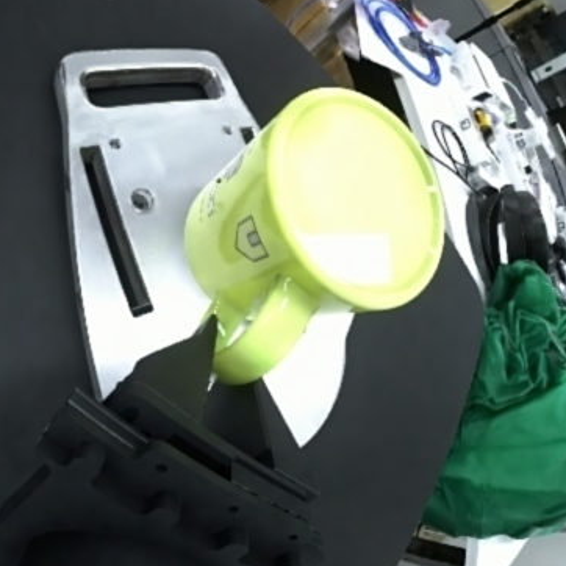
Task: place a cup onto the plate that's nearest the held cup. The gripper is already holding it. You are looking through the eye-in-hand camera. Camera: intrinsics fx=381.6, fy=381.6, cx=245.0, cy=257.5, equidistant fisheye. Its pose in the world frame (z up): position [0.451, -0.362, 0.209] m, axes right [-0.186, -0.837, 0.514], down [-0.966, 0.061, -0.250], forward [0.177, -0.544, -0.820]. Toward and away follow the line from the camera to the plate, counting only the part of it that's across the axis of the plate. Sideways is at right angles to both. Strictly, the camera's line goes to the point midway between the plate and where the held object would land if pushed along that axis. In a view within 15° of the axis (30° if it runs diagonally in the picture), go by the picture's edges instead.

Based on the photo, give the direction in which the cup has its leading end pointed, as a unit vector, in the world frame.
[0.07, -0.14, -0.99]

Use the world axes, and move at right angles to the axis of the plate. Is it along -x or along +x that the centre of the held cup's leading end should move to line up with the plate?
+x
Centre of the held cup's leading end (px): (257, 243)
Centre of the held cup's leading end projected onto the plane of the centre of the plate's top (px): (241, 252)

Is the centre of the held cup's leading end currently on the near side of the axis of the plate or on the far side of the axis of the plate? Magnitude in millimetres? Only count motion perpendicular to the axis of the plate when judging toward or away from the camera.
10.6 mm to the far side

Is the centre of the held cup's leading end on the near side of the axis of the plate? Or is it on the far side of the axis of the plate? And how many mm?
10.6 mm to the far side
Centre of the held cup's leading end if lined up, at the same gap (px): (228, 225)
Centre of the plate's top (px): (213, 235)

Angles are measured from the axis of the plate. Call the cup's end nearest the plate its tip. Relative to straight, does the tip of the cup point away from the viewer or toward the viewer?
away

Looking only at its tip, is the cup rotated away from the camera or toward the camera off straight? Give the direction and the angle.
Away from the camera, 9.0°
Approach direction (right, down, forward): [-0.51, 0.25, 0.82]

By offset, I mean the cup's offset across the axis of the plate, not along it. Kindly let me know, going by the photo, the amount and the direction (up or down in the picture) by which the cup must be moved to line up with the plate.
Up, 16.9 mm

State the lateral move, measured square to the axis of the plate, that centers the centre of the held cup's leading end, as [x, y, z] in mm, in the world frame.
[11.3, 16.5, 0.0]
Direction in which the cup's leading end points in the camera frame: [-0.40, 0.17, 0.90]

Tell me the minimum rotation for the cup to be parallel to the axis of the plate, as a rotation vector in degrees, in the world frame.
[8, 4, 0]
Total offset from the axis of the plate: 20.0 mm
